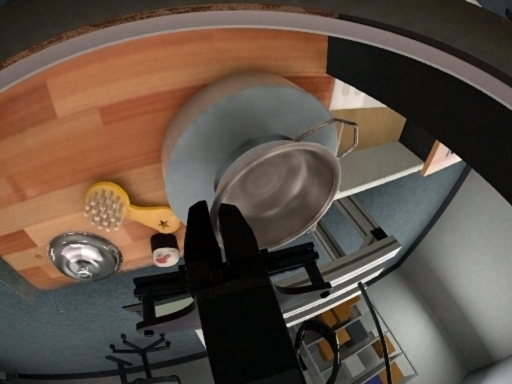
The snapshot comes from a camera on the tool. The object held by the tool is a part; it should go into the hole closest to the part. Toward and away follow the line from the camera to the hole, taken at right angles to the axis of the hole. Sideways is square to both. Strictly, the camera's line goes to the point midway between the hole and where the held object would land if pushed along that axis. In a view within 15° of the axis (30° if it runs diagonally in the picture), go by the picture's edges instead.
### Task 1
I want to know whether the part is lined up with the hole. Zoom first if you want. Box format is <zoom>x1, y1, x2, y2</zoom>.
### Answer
<zoom>180, 50, 350, 220</zoom>
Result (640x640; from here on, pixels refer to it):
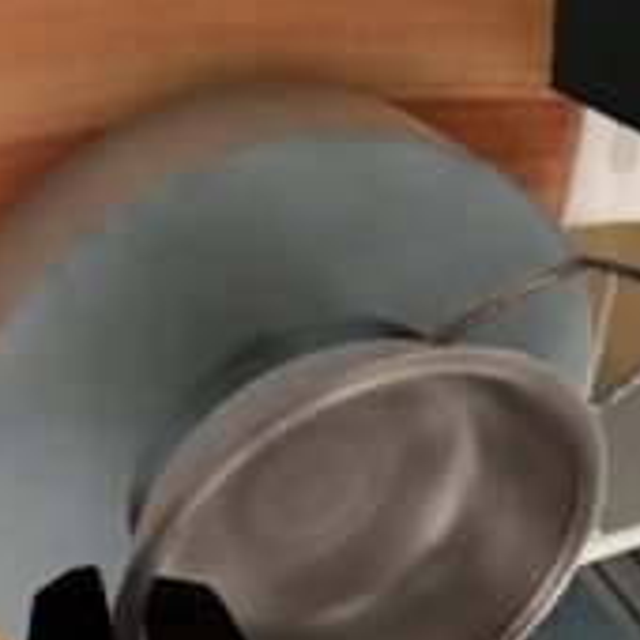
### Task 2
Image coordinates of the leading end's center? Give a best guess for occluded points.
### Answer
(310, 488)
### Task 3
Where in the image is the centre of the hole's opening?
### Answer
(306, 478)
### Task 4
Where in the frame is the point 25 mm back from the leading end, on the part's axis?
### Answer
(370, 575)
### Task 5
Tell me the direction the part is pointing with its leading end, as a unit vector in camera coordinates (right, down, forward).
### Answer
[-0.39, -0.64, 0.66]
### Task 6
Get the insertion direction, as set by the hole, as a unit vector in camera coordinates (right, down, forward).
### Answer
[-0.38, -0.65, 0.66]
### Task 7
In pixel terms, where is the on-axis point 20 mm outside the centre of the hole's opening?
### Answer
(346, 540)
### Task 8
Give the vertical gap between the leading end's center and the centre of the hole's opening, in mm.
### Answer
13.9 mm
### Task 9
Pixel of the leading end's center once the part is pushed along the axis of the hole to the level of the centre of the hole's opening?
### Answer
(283, 446)
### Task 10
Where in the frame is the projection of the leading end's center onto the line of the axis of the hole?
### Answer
(333, 520)
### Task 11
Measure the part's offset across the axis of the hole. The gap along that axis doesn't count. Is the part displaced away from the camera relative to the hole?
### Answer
No
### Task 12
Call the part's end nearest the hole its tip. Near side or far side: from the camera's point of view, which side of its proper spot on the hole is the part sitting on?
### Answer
Near side
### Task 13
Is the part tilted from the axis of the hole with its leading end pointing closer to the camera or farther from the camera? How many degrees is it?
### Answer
0°
